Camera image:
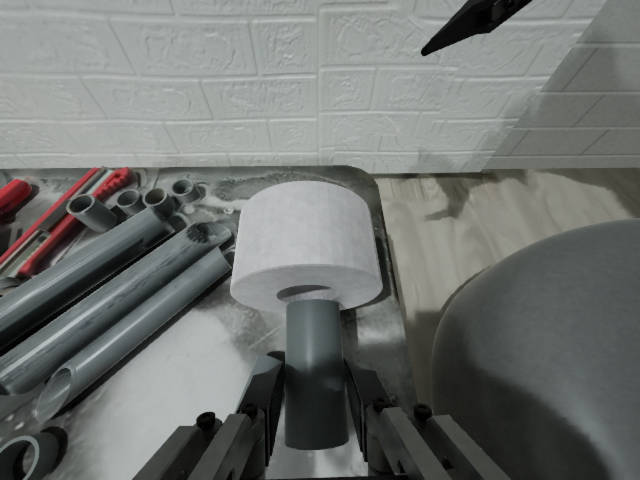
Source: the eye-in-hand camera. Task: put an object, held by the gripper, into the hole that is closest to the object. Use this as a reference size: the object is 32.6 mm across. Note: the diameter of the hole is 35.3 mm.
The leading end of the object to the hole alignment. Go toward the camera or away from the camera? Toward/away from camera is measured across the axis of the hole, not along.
Toward
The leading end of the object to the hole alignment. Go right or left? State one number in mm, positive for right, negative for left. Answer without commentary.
-3
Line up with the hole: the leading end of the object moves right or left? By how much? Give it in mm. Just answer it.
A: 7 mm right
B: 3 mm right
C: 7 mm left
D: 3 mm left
D
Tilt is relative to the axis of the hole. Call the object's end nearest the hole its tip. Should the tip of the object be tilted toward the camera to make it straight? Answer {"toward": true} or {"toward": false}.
{"toward": false}
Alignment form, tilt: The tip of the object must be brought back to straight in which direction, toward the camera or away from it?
The tip must be brought back 3° away from the camera.
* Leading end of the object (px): (312, 305)
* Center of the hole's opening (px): (307, 295)
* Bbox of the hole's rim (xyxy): [276, 284, 338, 304]
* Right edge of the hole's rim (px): (338, 294)
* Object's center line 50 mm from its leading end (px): (315, 399)
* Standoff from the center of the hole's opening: 1 mm
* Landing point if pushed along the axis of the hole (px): (312, 303)
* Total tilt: 3°
